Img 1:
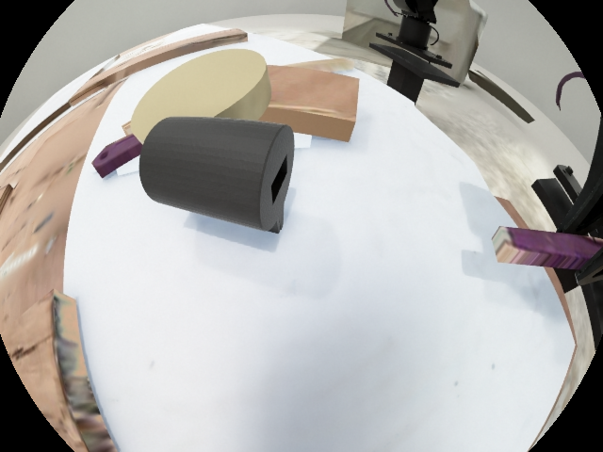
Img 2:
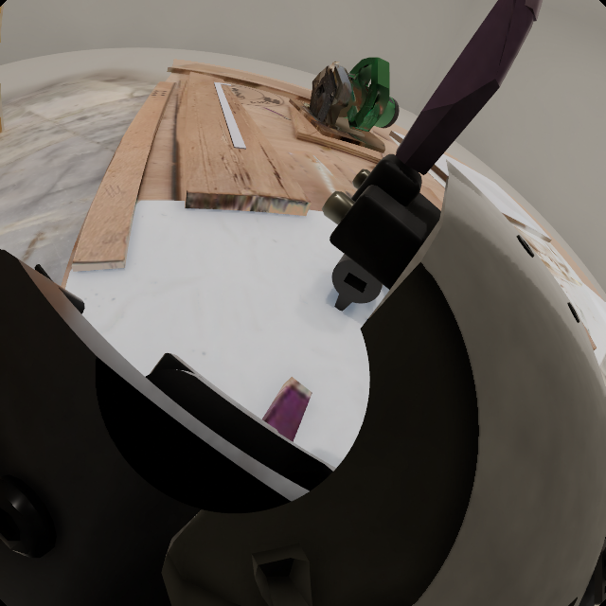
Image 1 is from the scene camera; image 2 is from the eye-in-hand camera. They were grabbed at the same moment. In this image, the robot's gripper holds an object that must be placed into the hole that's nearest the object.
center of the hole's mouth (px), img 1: (279, 178)
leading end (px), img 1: (498, 243)
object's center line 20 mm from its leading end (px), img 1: (526, 246)
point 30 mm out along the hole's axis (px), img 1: (362, 197)
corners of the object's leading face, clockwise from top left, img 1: (498, 225), (507, 249), (497, 262), (490, 238)
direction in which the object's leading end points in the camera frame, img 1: [-0.96, -0.10, 0.26]
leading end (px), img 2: (297, 388)
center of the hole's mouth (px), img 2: (355, 282)
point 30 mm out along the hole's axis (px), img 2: (343, 306)
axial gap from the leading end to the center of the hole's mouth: 98.8 mm
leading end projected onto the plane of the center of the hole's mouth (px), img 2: (354, 285)
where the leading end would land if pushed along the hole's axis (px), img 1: (280, 184)
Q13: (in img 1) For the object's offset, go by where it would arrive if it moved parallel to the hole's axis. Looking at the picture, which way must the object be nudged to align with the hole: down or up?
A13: Up
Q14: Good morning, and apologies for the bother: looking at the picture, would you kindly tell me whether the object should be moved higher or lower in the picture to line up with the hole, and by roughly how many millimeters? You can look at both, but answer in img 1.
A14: Higher, by 2.1 mm
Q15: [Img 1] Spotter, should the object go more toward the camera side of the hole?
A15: Yes
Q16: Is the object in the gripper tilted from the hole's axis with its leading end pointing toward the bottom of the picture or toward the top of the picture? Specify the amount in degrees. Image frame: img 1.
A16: 9 degrees down
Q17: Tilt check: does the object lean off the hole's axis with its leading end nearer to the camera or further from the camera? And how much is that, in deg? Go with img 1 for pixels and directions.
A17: 8 degrees further
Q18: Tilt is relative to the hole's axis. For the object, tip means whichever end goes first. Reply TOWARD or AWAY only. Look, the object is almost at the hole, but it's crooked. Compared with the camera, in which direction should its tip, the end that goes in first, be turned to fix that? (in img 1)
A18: TOWARD
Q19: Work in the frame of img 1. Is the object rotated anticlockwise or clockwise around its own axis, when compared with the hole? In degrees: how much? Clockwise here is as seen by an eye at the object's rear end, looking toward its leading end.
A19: 8 degrees clockwise
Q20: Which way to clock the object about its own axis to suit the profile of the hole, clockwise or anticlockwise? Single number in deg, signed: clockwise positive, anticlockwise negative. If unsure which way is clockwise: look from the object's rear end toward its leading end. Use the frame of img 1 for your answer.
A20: -8
